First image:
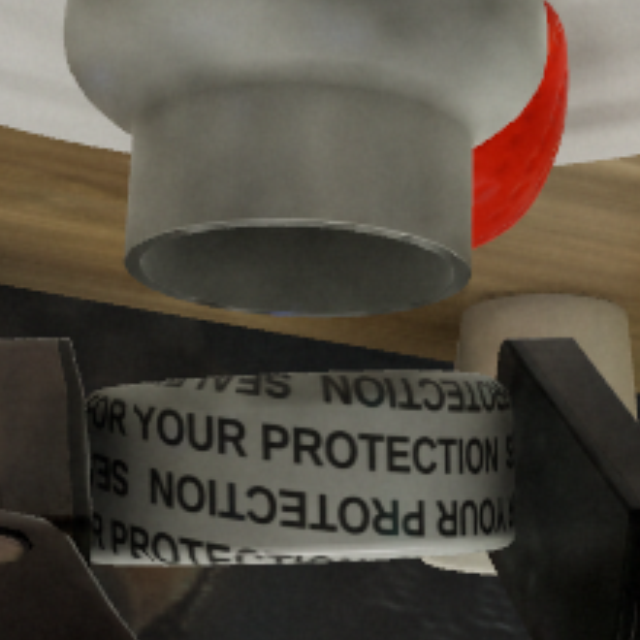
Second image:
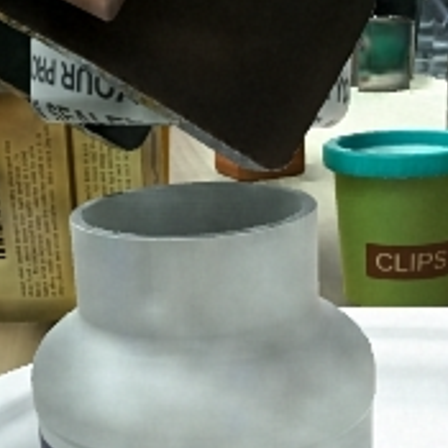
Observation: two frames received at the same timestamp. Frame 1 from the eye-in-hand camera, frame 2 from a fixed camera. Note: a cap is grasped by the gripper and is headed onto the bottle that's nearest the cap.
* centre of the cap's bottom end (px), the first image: (291, 386)
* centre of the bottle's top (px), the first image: (297, 274)
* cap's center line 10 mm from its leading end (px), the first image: (294, 498)
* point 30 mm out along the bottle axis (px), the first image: (278, 602)
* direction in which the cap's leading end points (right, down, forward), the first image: [-0.01, -0.98, 0.20]
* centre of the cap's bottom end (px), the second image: (186, 125)
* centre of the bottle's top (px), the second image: (191, 206)
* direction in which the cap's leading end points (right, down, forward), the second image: [-0.02, 0.99, 0.15]
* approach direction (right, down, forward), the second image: [0.08, 0.95, 0.29]
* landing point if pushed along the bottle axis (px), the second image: (190, 206)
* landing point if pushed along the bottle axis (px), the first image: (296, 273)
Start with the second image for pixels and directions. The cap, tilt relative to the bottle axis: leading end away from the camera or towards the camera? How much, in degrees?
9° towards
